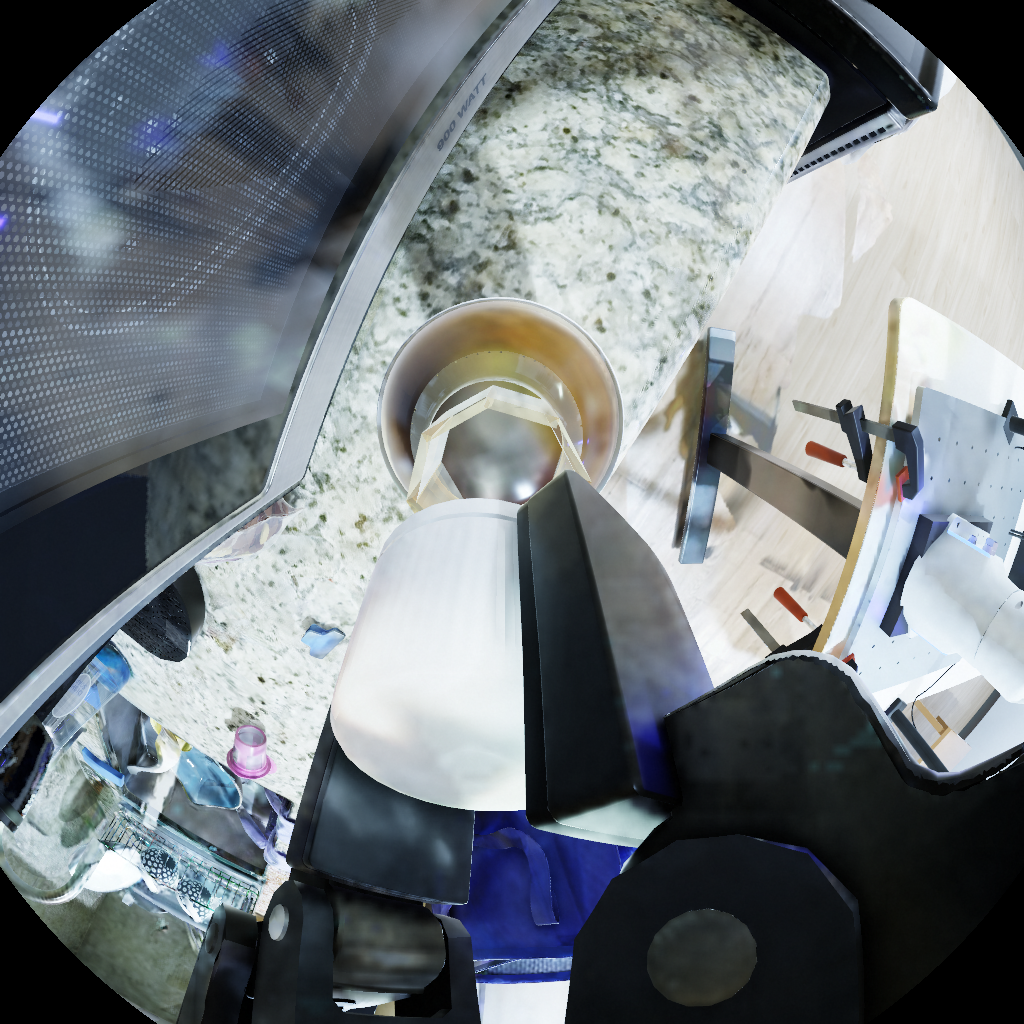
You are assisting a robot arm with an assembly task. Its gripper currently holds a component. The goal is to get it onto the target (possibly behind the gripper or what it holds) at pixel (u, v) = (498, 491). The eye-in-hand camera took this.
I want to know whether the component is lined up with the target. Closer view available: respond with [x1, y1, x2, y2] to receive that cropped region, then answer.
[200, 190, 730, 720]
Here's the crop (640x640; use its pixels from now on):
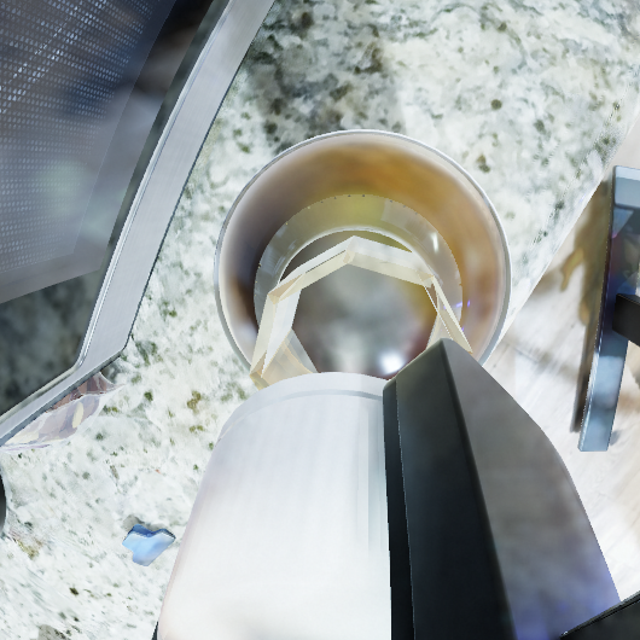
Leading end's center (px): (342, 490)
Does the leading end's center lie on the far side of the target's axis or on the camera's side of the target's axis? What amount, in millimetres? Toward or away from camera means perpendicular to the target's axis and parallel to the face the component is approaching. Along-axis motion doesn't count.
13.7 mm to the far side
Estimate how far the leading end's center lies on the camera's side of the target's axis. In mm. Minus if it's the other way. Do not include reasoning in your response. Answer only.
-13.7
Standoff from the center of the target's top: 4.4 mm
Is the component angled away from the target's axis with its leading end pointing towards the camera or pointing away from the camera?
Towards
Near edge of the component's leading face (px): (354, 371)
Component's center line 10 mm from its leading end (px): (335, 555)
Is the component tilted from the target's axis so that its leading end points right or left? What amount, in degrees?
0.3° right
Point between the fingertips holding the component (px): (358, 497)
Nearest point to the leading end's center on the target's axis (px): (358, 377)
